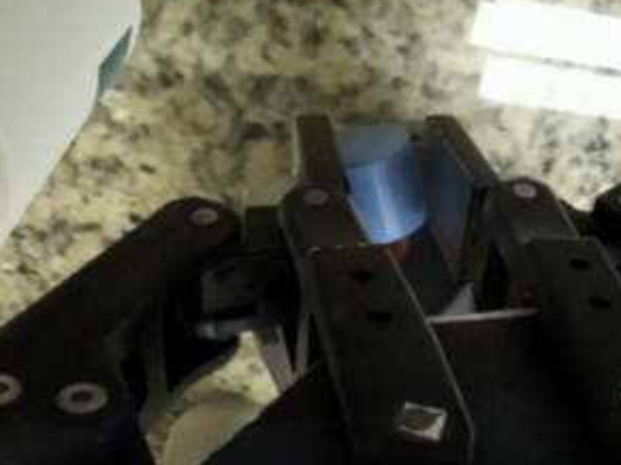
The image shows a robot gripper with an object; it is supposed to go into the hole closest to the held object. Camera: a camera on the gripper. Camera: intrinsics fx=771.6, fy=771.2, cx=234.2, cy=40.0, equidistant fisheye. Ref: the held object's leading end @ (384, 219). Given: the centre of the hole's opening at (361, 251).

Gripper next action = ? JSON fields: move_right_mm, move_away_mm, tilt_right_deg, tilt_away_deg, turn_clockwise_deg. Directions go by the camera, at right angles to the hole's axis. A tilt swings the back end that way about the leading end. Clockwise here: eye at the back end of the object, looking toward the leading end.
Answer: {"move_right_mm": -7.0, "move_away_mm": 2.9, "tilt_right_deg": 0, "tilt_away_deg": -3, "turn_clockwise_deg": 0}

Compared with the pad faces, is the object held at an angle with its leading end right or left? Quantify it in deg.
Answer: 17 degrees right
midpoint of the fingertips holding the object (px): (373, 152)
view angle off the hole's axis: 55 degrees
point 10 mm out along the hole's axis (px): (352, 217)
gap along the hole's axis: 9.0 mm
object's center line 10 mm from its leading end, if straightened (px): (375, 183)
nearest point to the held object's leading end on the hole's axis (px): (353, 220)
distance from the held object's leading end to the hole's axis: 7.6 mm
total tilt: 3 degrees
